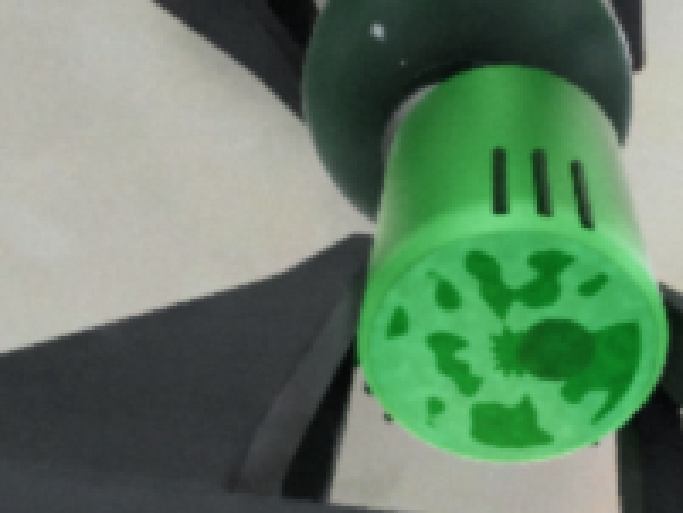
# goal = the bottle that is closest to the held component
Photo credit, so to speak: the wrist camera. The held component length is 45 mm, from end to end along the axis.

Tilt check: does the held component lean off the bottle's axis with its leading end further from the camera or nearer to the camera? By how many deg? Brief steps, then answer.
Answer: If it were straight, the held component would be seen about 22° from end-on
It's seen about 27° from end-on
Its rear end leans 27 - 22 = 5° further from the camera, so its leading end points nearer to the camera
=> 5° nearer

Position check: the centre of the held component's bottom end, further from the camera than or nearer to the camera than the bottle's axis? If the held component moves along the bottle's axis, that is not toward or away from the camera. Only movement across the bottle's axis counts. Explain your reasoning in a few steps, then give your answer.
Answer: Leading end at [505, 176], bottle at [462, 160]
Gap along the axis ≈ 2.6 mm
Pushed straight on, it lands at [505, 170]
Its miss has a component of 8.0 px further from the camera
Scale that way ≈ 5.94 px/mm
Offset = 8.0 / 5.94 = 1.3 mm
=> further

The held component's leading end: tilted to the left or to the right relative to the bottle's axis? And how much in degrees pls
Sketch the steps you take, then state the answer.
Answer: Leading end at [505, 176]
30 mm back along its center line: [510, 283]
If it were straight, that would be at [506, 265]
The difference has a component of 5.5 px to the right
At about 7.71 px/mm, that's 5.5 / 7.71 = 0.7 mm
Its rear end leans asin(0.7 / 30) = 1° that way, so its leading end points to the left
=> 1° left

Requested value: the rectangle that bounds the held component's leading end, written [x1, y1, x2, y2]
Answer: [387, 64, 621, 274]

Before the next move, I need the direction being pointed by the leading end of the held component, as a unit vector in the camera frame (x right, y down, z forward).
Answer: [-0.03, -0.57, 0.82]

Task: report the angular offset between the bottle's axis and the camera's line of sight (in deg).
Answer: 21

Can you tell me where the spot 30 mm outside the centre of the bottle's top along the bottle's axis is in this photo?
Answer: [454, 244]
